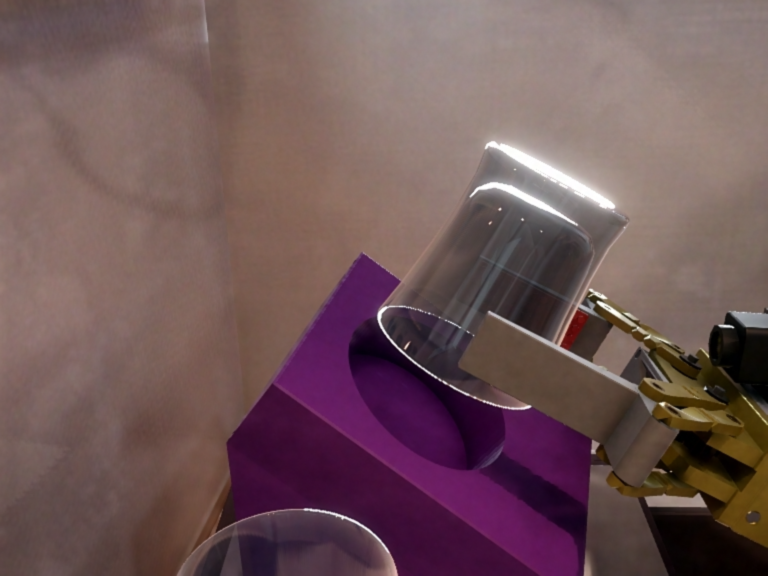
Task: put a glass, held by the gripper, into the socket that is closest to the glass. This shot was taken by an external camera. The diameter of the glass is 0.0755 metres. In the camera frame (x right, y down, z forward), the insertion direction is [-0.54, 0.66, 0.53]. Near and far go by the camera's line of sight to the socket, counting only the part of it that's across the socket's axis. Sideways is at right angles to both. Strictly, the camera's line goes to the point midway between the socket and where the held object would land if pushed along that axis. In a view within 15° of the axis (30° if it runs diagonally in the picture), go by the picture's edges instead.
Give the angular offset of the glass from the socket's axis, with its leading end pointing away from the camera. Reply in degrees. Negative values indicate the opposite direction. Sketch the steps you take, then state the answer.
If it were straight, the glass would be seen about 58° from end-on
It's seen about 72° from end-on
Its back end leans 72 - 58 = 14° farther from the camera, so its leading end points closer to the camera
Final answer: -14
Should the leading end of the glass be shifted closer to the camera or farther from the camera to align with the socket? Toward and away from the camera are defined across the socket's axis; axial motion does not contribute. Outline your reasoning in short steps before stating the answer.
Leading end at [456, 354], socket at [429, 387]
Gap along the axis ≈ 19.2 mm
Pushed straight in, it lands at [430, 381]
Its miss has a component of 5.0 px farther from the camera
Scale that way ≈ 1.33 px/mm
Offset = 5.0 / 1.33 = 3.8 mm
Final answer: Closer
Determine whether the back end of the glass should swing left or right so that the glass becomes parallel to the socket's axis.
Right
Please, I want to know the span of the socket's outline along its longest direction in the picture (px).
191
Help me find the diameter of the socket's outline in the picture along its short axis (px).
110
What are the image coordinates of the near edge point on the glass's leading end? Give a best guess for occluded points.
[429, 375]
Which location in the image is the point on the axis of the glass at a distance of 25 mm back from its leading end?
[485, 304]
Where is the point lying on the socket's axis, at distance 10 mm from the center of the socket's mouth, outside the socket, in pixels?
[443, 373]
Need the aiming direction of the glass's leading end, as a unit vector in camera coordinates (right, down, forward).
[-0.45, 0.85, 0.28]
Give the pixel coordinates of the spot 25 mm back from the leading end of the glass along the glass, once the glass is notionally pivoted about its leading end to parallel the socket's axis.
[493, 316]
